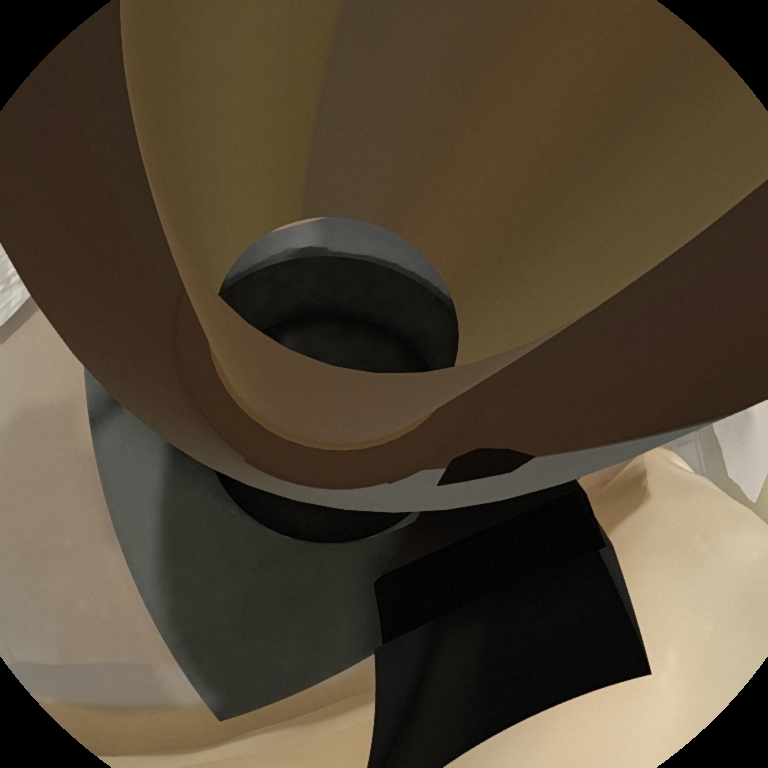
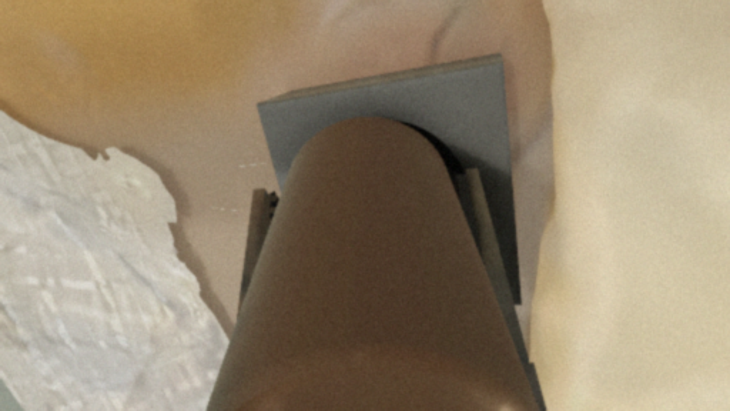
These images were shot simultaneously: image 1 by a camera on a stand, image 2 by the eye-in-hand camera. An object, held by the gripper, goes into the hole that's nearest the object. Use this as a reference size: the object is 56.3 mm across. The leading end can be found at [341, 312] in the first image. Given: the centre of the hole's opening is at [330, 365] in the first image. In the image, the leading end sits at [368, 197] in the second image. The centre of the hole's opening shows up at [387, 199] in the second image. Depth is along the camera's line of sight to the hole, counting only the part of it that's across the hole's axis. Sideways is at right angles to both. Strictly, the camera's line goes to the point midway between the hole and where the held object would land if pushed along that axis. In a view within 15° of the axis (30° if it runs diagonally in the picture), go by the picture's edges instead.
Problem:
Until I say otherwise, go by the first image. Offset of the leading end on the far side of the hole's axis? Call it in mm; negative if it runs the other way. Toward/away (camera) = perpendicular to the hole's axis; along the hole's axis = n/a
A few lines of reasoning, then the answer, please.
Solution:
The first image: leading end at [341, 312], hole at [330, 365]
The second image: leading end at [368, 197], hole at [387, 199]
Let g be the gap along the axis, d the offset away from the first image's camera, and s the offset to the right in the first image
s ≈ 1.0 mm
In the first image it looks 8.8 mm out along the axis: 0.52 g + 0.85 d - 0.02 s = 8.8
In the second image it looks -6.3 mm across the axis (right is positive): -1.0 d - 0.07 s = -6.3
Solving: g = 6.8 mm, d = 6.2 mm
Answer: 6.2
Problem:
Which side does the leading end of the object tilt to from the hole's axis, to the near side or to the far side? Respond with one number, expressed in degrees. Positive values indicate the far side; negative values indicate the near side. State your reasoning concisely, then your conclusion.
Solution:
Leading end at [341, 312]
20 mm back along its center line: [368, 236]
If it were straight, that would be at [354, 208]
The difference has a component of 21.4 px to the near side
At about 4.52 px/mm, that's 21.4 / 4.52 = 4.7 mm
Its back end leans asin(4.7 / 20) = 14° that way, so its leading end points to the far side
Answer: 14
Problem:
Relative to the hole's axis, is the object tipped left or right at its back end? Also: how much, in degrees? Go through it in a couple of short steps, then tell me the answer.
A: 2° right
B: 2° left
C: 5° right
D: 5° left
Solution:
Leading end at [341, 312]
20 mm back along its center line: [368, 236]
If it were straight, that would be at [354, 208]
The difference has a component of 15.7 px right
At about 8.6 px/mm, that's 15.7 / 8.6 = 1.8 mm
Its back end leans asin(1.8 / 20) = 5° that way, so its leading end points left
Answer: C
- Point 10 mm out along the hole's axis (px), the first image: [333, 330]
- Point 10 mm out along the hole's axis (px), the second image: [381, 211]
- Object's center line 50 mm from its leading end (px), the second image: [369, 277]
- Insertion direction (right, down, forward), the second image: [0.26, -0.39, 0.89]
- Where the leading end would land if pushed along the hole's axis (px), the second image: [372, 190]
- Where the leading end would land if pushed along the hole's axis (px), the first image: [339, 336]
